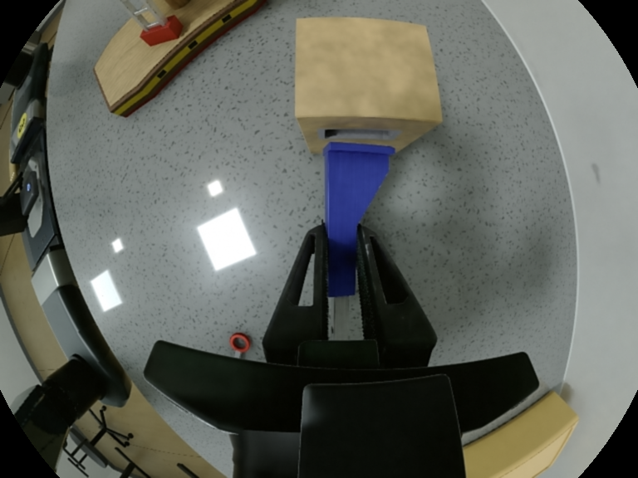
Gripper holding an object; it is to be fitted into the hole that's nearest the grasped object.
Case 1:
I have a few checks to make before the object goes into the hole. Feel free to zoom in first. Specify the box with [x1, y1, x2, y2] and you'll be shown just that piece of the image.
[190, 70, 520, 400]
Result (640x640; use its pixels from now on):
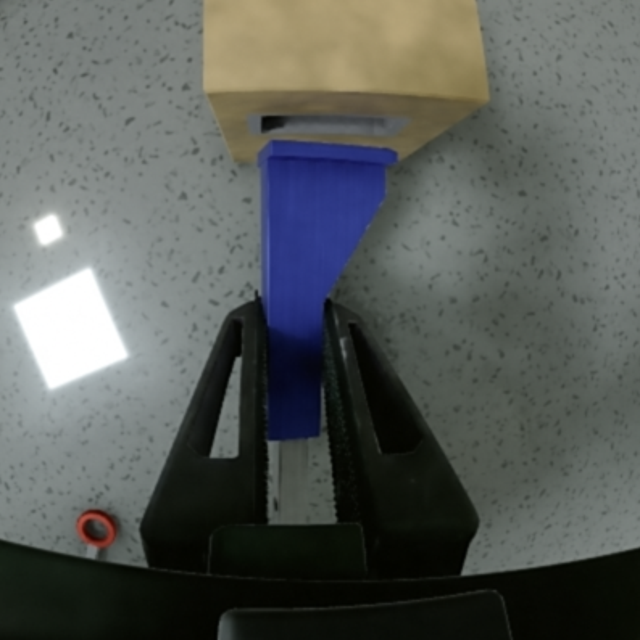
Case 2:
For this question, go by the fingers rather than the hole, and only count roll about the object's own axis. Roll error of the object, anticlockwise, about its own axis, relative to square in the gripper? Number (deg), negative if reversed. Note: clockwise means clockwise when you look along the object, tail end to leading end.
-12
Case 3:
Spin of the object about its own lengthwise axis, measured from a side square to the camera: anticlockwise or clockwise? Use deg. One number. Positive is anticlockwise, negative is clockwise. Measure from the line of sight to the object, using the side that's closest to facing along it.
-20
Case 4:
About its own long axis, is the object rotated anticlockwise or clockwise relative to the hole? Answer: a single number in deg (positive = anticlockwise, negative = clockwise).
-12
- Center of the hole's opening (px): (327, 125)
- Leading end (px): (327, 149)
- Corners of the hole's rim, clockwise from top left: (260, 116), (399, 119), (383, 135), (261, 133)
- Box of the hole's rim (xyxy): [260, 116, 399, 135]
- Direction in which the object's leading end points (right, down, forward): [-0.01, -0.99, -0.16]
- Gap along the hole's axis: 6.7 mm
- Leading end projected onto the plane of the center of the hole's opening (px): (326, 125)
